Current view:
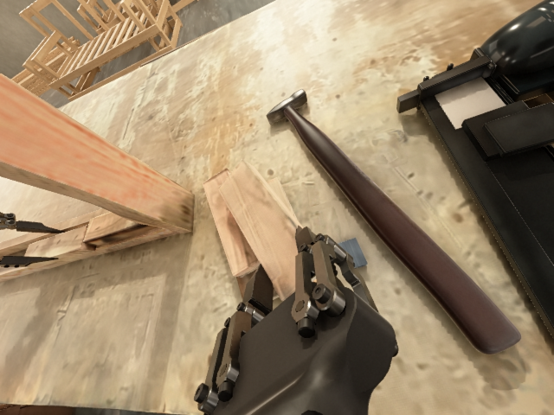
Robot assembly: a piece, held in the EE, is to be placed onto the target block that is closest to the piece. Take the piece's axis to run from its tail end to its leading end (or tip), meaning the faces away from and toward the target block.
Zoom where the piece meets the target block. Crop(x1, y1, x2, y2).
crop(130, 120, 370, 360)
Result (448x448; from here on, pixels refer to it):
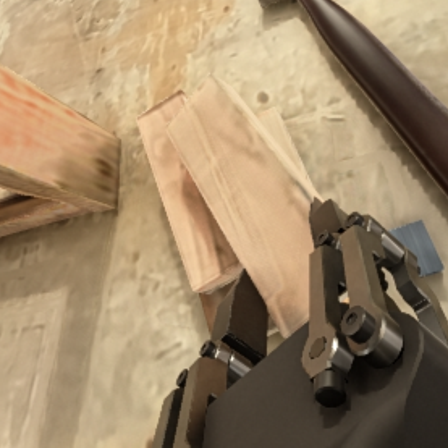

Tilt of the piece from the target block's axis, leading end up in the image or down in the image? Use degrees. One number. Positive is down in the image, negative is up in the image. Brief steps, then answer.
Leading end at (263, 189)
20 mm back along its center line: (244, 183)
If it were straight, that would be at (251, 178)
The difference has a component of 3.7 px down in the image
At about 1.64 px/mm, that's 3.7 / 1.64 = 2.3 mm
Its tail end leans asin(2.3 / 20) = 7° that way, so its leading end points up in the image
=> -7

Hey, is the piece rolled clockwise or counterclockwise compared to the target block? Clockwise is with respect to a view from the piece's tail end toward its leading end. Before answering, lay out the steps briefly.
Across its leading end, its midline runs from (235, 217) to (292, 160)
Matched to the target block, that would run from (232, 209) to (296, 168)
So it's rolled about 14° counterclockwise
=> counterclockwise

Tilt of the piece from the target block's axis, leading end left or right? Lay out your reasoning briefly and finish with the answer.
Leading end at (263, 189)
20 mm back along its center line: (244, 183)
If it were straight, that would be at (251, 178)
The difference has a component of 7.7 px left
At about 1.65 px/mm, that's 7.7 / 1.65 = 4.7 mm
Its tail end leans asin(4.7 / 20) = 14° that way, so its leading end points right
=> right

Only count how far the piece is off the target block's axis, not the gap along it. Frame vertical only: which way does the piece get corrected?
Toward the top

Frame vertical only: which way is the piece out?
Toward the bottom

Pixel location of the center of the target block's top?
(281, 202)

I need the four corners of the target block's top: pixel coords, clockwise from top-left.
(223, 132), (274, 105), (363, 300), (291, 330)

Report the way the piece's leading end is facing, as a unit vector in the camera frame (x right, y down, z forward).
[0.52, 0.24, 0.82]

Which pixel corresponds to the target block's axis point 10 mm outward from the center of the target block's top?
(277, 198)

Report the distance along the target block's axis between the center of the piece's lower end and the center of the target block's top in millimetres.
Unclear at this size: about 16 to 43 mm. A closer look would help.

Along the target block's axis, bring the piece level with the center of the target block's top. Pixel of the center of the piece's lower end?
(280, 205)

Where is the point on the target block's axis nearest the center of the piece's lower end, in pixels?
(265, 185)
